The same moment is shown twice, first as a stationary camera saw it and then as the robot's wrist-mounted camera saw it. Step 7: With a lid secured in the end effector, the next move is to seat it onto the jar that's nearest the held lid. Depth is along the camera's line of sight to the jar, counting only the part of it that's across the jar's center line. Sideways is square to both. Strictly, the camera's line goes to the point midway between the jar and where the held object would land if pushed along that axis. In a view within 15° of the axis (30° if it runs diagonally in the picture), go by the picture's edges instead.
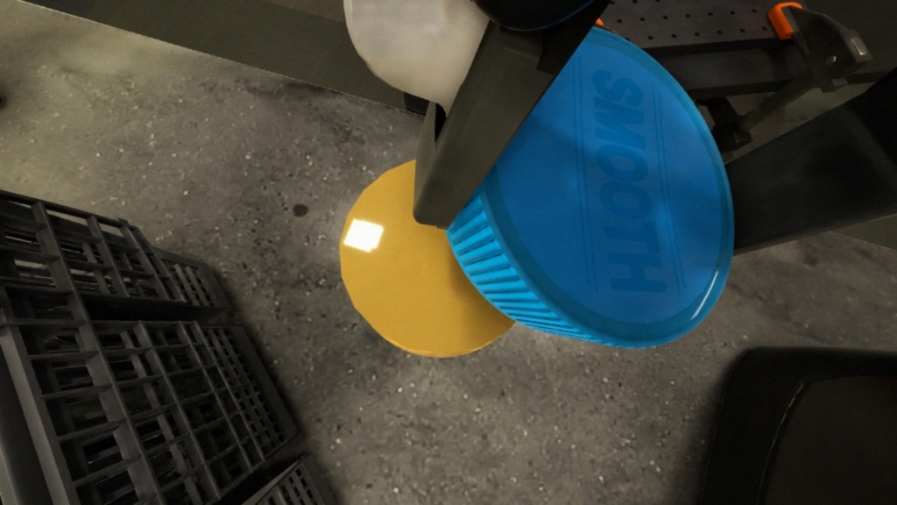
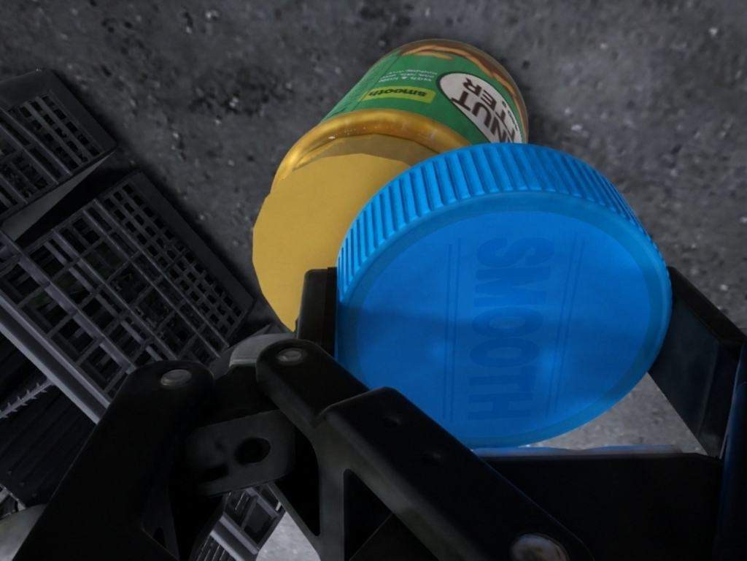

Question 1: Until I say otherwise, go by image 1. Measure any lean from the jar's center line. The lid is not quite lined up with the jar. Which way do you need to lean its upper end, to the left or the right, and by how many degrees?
To the left, 16°

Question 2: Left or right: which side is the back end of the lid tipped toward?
Right

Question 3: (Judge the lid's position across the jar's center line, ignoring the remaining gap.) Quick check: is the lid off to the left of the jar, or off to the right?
It's off to the right.

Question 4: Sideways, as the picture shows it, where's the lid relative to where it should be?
Too far right

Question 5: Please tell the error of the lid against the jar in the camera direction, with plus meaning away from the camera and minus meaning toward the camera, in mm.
+25 mm

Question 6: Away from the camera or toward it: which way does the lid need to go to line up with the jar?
toward

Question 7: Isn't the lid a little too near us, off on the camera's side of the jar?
No
